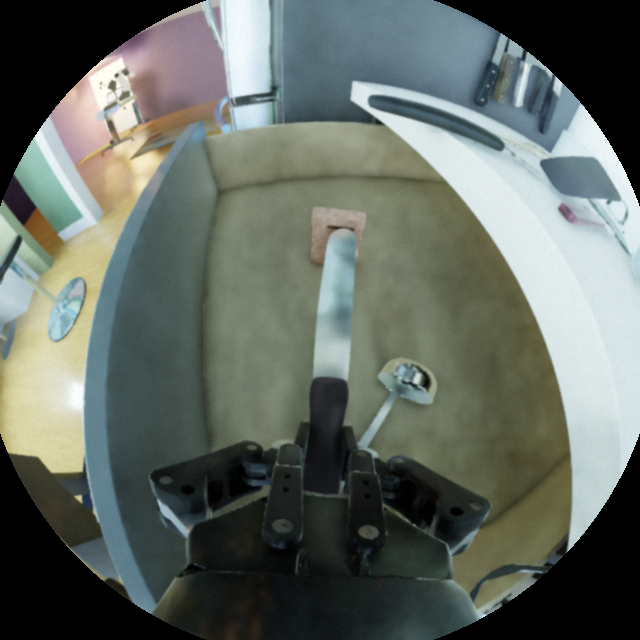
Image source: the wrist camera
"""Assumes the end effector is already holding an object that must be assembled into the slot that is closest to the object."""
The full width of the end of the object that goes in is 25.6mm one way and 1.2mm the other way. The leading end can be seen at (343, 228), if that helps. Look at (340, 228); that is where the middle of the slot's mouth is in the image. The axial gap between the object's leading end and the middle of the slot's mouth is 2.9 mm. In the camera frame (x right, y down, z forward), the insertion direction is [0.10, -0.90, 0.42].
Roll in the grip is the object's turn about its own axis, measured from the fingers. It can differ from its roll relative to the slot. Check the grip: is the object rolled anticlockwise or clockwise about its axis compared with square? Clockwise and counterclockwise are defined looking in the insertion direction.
Anticlockwise
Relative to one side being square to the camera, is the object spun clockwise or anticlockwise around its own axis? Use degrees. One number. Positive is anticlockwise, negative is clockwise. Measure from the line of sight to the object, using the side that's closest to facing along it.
11
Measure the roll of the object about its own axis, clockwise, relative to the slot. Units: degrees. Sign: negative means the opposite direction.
-14
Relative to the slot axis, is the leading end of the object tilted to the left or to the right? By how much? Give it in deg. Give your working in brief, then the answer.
Leading end at (343, 228)
50 mm back along its center line: (339, 265)
If it were straight, that would be at (340, 265)
The difference has a component of 1.2 px to the left
At about 1.11 px/mm, that's 1.2 / 1.11 = 1.1 mm
Its rear end leans asin(1.1 / 50) = 1° that way, so its leading end points to the right
Answer: Right, 1°
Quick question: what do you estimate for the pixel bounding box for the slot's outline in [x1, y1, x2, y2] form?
[326, 225, 354, 231]
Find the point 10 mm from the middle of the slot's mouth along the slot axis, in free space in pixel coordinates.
(340, 234)
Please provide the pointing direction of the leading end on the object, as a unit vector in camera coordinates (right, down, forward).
[0.12, -0.90, 0.43]
